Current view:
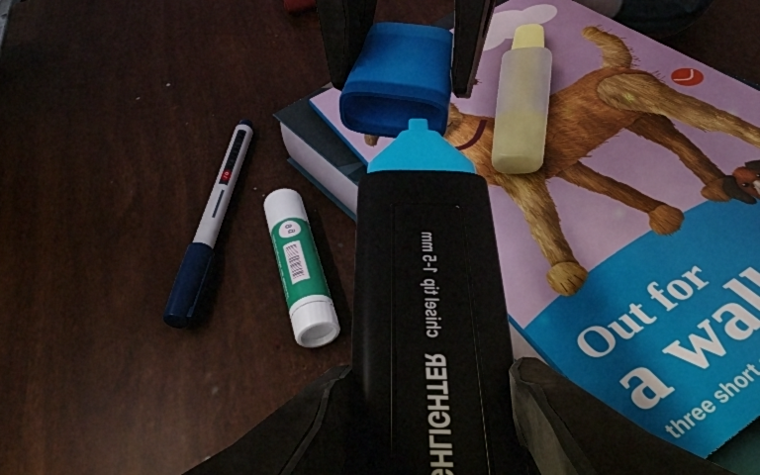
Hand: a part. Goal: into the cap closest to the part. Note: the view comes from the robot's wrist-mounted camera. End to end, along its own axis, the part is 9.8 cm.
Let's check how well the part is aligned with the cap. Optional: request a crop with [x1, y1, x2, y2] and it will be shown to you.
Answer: [310, 0, 590, 280]
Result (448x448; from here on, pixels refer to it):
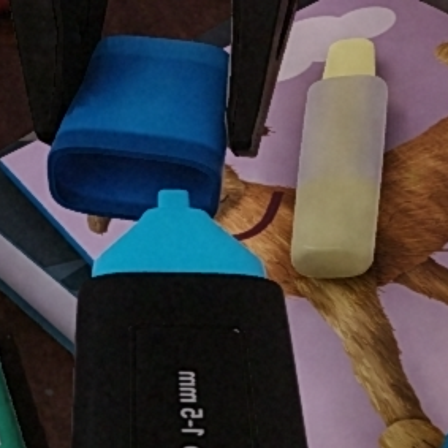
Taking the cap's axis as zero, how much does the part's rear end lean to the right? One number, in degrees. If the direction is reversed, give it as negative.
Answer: 9
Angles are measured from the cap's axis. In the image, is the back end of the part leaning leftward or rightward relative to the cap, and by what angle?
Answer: Rightward, 9°
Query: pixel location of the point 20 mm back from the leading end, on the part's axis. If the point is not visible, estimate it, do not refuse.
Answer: (177, 283)
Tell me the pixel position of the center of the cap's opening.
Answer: (132, 187)
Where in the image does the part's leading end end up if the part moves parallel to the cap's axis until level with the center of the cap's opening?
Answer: (174, 187)
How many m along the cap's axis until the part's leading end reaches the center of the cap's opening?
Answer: 0.0012 m
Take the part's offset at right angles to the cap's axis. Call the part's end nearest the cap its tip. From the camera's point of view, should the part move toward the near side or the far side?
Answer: Toward the far side.
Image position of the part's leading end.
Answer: (173, 192)
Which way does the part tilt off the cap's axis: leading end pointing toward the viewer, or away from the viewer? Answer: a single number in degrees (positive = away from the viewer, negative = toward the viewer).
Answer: 5
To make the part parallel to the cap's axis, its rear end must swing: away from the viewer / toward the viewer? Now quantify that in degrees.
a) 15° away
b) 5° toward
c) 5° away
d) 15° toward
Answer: c
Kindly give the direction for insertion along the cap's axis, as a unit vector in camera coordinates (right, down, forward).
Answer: [0.19, -0.78, 0.60]
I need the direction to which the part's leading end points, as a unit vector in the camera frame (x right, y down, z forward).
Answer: [0.01, -0.75, 0.66]
